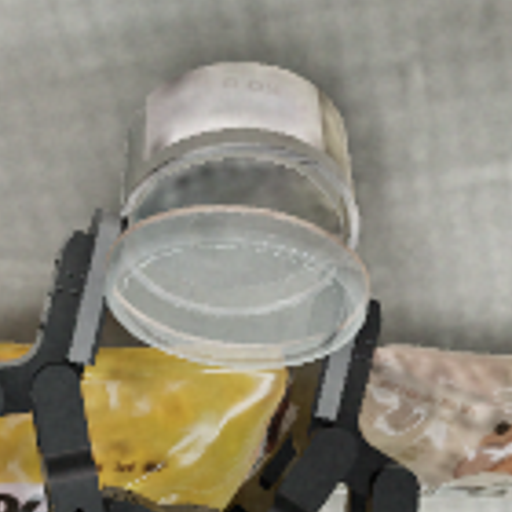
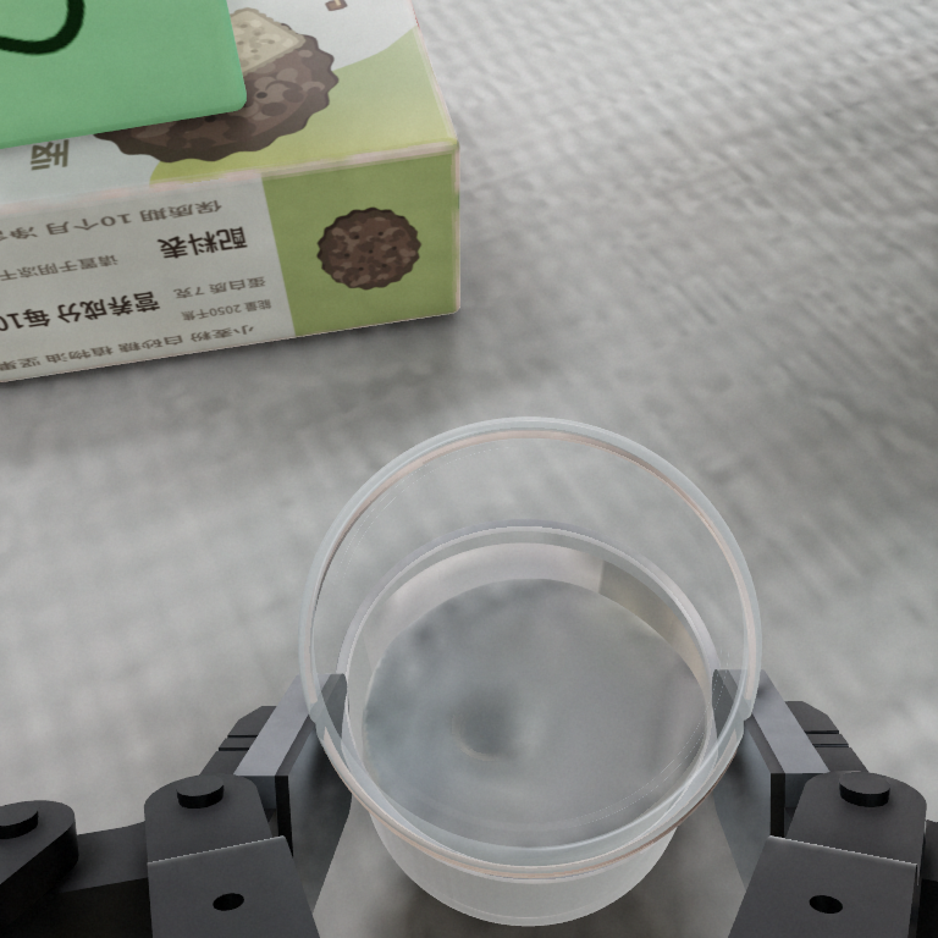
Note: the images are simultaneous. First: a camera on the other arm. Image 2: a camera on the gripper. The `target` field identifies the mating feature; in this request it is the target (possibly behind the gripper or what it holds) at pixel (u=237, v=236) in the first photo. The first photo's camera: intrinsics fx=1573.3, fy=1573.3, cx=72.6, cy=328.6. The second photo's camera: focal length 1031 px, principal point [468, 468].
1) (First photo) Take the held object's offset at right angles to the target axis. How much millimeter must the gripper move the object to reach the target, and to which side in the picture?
1 mm to the right
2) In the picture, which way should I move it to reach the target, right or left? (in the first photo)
right
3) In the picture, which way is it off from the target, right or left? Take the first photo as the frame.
left
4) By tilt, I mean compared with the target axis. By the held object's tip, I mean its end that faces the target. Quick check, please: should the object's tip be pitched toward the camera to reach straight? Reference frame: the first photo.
No
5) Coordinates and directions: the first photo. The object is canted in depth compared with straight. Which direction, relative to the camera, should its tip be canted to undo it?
Away from the camera
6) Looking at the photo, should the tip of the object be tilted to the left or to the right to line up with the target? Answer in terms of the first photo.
To the left.
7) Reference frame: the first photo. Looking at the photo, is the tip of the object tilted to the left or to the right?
To the right.
